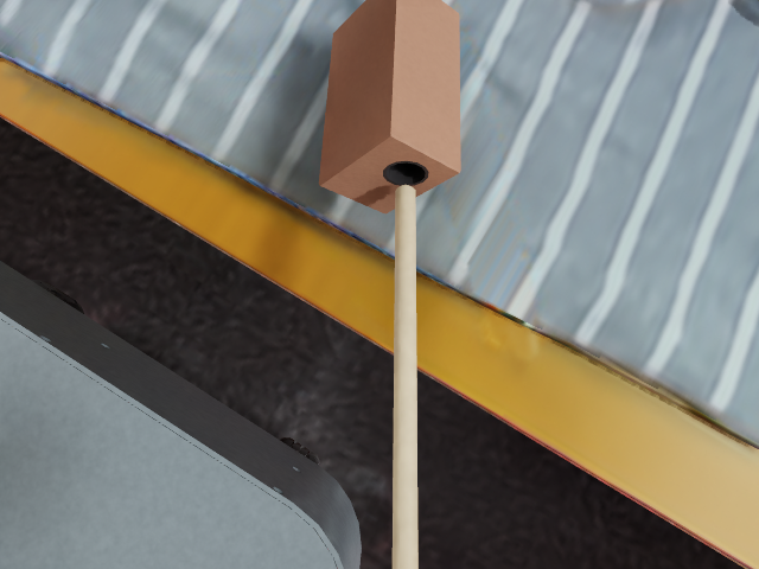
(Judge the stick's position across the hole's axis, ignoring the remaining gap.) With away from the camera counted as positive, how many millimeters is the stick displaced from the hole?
2 mm

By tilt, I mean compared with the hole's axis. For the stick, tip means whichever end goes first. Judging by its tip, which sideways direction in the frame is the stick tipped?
Left

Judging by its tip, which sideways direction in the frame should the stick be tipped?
Right

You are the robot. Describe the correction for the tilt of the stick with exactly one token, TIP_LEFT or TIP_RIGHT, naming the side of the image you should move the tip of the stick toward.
TIP_RIGHT
